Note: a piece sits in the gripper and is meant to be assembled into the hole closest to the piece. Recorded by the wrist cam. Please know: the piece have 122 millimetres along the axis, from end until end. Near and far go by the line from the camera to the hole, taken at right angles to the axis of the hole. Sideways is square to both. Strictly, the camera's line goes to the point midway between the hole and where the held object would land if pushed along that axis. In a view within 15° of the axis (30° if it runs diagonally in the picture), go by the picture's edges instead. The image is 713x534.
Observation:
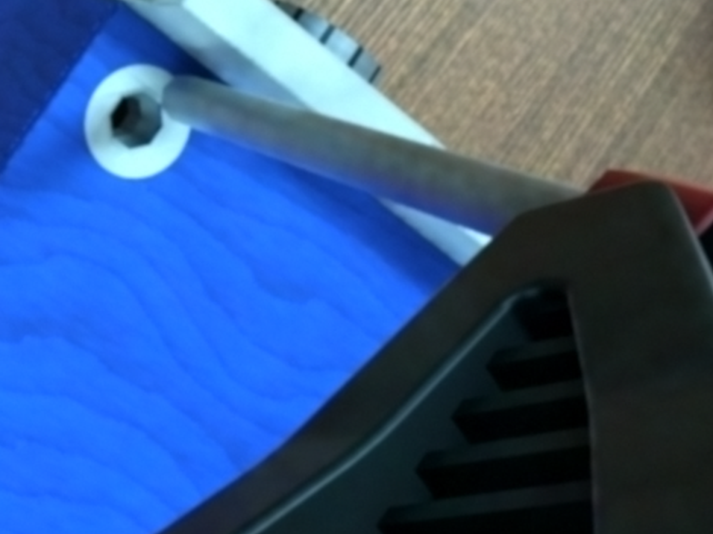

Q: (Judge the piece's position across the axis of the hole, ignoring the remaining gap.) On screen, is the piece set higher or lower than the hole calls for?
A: higher

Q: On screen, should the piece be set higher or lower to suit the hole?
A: lower

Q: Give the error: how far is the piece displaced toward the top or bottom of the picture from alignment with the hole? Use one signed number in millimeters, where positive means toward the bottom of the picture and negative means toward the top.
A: -6 mm

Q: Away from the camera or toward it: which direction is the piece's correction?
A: Toward the camera.

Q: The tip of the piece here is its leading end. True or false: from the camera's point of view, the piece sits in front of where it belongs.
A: False

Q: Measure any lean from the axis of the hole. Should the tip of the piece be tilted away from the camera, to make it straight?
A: No
